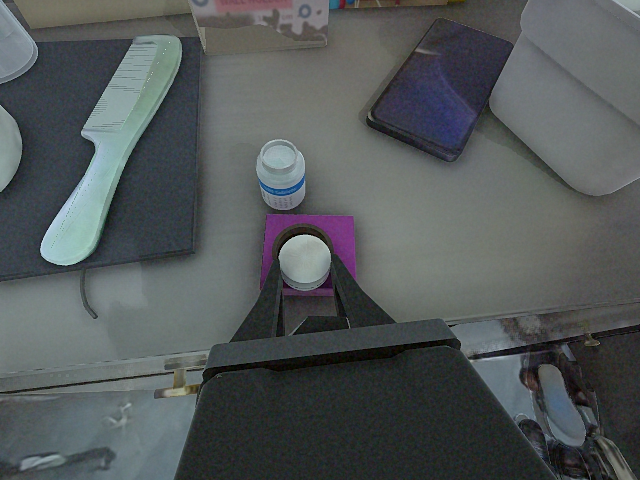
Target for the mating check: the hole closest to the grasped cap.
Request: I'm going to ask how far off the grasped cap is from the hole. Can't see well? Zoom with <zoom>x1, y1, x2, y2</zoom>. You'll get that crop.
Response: <zoom>210, 170, 380, 340</zoom>
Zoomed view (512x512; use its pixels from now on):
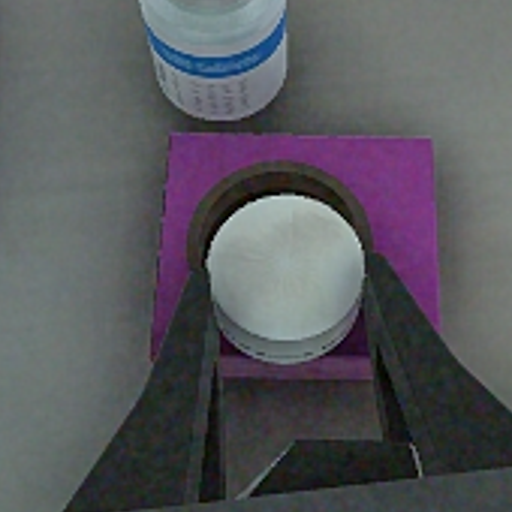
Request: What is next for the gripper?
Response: Shift the grasped cap 11.4 mm farther from the camera. Then push it straight in.
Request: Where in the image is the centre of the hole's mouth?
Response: [279, 242]
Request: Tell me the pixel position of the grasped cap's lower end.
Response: [285, 289]
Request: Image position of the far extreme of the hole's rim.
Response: [276, 171]
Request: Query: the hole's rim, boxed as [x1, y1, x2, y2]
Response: [198, 171, 359, 319]
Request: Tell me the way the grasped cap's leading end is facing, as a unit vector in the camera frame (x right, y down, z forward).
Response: [-0.06, 0.42, 0.91]
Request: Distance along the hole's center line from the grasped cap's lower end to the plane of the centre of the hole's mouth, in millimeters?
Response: 5.2 mm
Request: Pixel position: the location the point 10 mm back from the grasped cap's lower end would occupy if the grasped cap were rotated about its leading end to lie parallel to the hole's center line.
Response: [284, 268]
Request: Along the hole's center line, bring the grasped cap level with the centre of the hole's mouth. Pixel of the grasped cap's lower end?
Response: [286, 298]
